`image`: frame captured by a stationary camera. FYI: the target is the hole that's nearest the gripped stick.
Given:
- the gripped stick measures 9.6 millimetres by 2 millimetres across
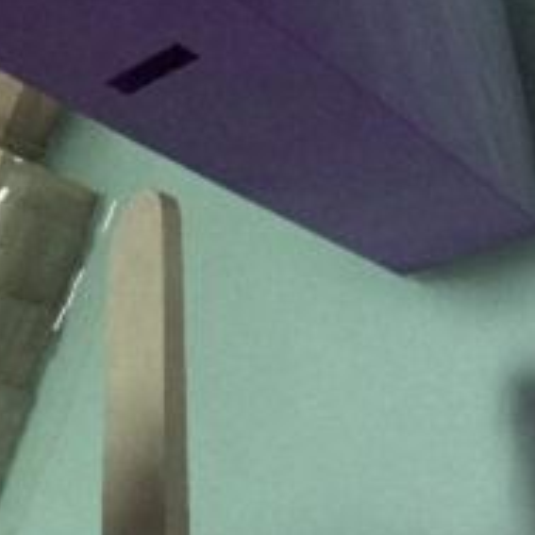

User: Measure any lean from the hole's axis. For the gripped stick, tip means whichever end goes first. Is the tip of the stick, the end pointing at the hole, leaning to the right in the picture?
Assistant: No
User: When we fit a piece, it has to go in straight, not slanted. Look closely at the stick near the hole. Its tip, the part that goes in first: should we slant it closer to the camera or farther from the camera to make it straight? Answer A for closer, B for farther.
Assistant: A
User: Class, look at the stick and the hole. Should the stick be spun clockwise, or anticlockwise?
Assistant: clockwise
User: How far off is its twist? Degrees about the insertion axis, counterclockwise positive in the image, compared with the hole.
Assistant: +13
